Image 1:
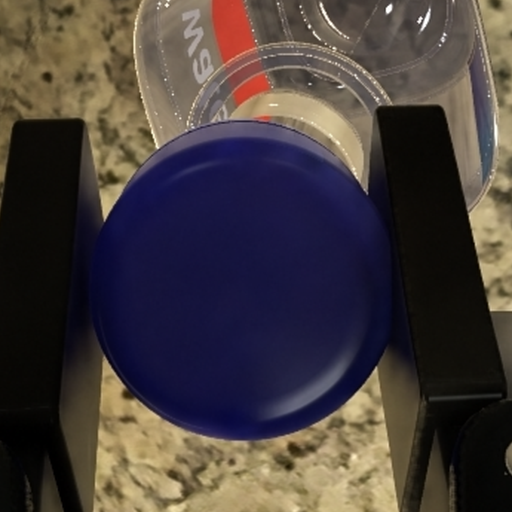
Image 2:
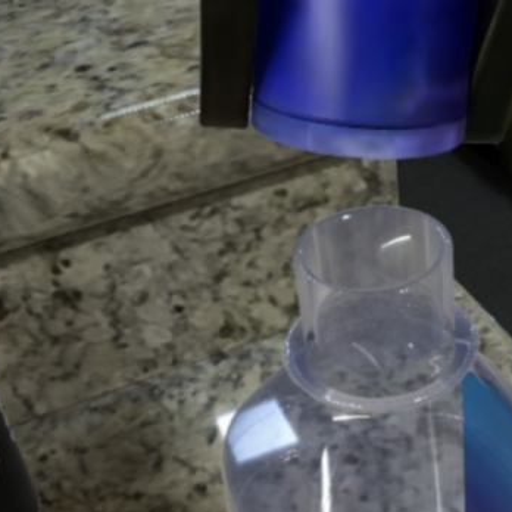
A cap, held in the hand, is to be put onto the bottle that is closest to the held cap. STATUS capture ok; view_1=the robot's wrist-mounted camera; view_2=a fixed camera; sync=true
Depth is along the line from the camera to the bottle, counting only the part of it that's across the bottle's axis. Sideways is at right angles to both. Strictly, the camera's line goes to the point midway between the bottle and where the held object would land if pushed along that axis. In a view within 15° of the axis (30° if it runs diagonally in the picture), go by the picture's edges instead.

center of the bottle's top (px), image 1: (274,194)
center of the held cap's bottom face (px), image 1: (244,251)
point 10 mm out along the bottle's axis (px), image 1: (263,221)
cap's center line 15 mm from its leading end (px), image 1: (245,279)
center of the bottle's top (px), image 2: (371,248)
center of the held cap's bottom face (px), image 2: (357,127)
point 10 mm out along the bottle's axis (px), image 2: (367,193)
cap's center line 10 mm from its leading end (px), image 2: (363,57)
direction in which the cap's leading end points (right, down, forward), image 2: [-0.07, 0.90, 0.44]
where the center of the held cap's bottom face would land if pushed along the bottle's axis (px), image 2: (368,247)
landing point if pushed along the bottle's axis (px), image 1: (270,192)
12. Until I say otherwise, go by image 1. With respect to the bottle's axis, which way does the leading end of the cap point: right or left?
left
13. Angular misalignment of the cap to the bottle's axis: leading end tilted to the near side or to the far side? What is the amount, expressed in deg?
15 deg to the far side
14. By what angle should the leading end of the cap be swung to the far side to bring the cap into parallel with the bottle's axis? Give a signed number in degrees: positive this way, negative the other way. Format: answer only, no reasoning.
-15
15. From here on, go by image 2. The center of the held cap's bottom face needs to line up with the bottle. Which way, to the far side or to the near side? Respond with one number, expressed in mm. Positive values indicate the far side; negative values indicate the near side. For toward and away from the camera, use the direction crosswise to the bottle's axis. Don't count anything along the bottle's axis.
-0.3
